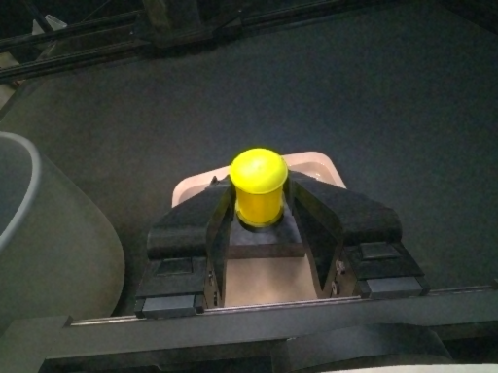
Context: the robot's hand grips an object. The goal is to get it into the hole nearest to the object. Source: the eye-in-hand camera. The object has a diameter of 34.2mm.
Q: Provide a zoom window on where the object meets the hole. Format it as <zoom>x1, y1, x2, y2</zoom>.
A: <zoom>200, 140, 340, 280</zoom>
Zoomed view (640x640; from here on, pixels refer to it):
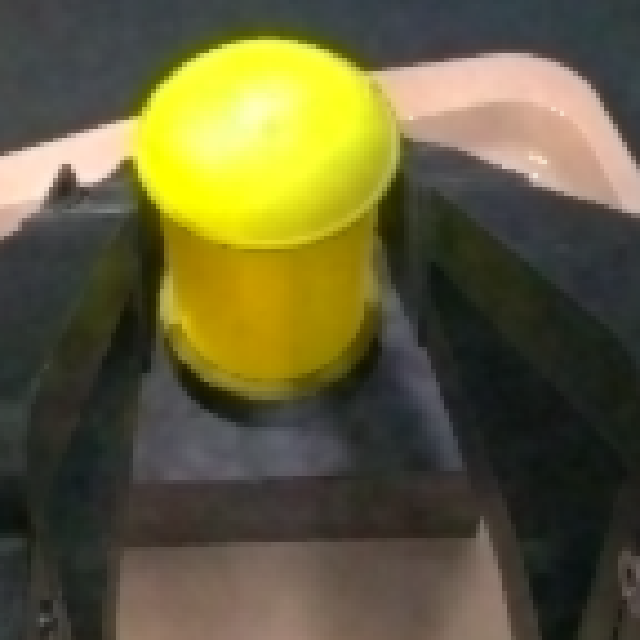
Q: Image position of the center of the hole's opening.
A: x=273, y=326
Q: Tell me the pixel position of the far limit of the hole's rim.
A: x=257, y=236
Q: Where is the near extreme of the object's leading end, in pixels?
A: x=288, y=400
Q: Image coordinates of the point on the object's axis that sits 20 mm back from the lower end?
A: x=268, y=230
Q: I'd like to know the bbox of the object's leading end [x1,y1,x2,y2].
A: [161, 211, 380, 401]
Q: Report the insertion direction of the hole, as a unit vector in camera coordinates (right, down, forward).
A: [0.13, 0.58, 0.80]
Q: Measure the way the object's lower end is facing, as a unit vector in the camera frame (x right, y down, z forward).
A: [0.05, 0.57, 0.82]
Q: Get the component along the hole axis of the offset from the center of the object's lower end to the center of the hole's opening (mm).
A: 4.5
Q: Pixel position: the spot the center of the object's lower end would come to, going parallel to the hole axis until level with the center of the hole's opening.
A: x=273, y=315
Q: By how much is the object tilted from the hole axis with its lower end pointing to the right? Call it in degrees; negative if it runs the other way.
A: -4
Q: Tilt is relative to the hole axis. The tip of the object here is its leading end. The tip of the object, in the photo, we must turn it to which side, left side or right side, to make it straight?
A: right
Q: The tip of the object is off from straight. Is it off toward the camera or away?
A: away
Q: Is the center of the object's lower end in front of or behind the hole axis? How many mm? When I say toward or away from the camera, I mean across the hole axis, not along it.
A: 2.0 mm behind
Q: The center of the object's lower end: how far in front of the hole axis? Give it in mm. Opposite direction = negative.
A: -2.0
